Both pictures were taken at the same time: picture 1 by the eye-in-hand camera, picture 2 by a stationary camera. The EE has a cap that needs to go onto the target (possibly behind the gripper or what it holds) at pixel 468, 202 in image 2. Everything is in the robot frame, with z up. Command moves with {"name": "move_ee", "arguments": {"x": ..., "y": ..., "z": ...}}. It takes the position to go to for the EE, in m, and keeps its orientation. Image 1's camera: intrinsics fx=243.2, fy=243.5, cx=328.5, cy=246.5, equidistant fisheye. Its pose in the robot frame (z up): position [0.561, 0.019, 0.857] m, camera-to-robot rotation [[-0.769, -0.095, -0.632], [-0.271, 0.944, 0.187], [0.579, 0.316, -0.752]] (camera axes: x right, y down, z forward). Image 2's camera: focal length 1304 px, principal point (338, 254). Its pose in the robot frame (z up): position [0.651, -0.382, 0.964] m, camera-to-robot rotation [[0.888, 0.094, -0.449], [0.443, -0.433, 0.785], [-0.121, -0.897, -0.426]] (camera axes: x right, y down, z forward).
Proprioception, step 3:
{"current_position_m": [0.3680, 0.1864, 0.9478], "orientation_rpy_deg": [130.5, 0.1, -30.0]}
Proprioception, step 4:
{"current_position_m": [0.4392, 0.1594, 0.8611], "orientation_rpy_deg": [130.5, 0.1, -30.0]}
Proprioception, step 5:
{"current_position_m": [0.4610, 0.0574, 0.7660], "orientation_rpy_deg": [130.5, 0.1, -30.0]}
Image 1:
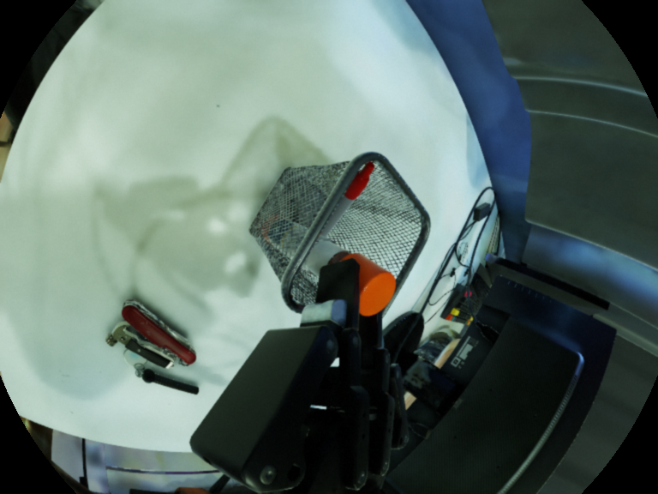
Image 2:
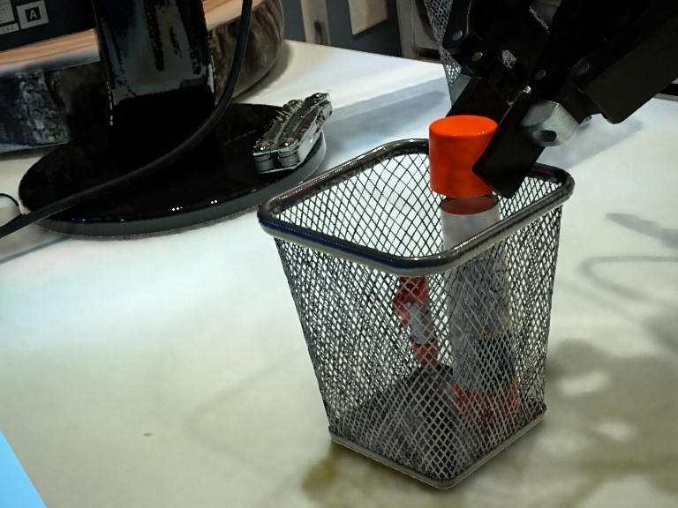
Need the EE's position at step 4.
[0.4392, 0.1594, 0.8611]
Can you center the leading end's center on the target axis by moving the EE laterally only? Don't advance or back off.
{"name": "move_ee", "arguments": {"x": 0.4626, "y": 0.0572, "z": 0.7660}}
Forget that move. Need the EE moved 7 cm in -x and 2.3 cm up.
{"name": "move_ee", "arguments": {"x": 0.3910, "y": 0.0574, "z": 0.7890}}
